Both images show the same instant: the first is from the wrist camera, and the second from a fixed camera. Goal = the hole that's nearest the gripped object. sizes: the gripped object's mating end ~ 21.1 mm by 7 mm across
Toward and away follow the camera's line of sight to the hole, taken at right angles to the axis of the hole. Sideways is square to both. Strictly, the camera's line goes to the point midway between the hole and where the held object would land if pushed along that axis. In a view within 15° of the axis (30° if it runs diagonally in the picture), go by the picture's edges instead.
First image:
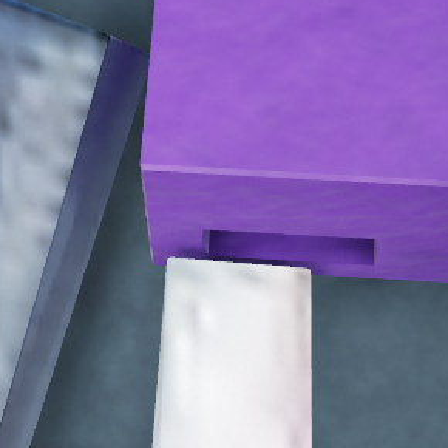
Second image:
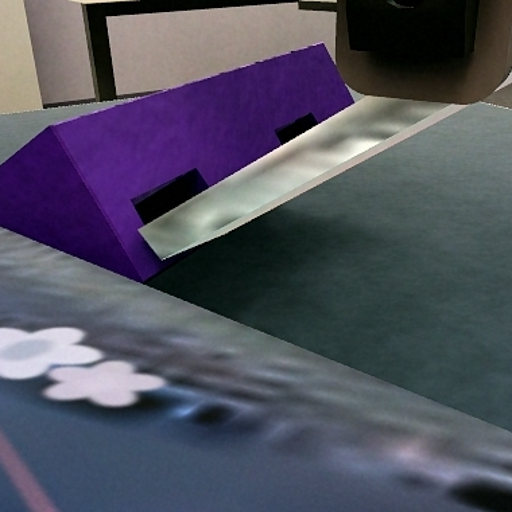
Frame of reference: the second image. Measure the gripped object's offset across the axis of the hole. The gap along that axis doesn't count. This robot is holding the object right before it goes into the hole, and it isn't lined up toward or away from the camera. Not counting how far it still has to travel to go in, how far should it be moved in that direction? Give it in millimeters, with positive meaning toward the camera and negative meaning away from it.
-6.7 mm
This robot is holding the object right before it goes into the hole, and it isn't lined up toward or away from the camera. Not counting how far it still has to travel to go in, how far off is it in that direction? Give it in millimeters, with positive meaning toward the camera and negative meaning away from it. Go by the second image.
+6.7 mm
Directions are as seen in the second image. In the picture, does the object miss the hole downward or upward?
It misses downward in the picture.
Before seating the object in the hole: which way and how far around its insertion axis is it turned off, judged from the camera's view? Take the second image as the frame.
clockwise 7°
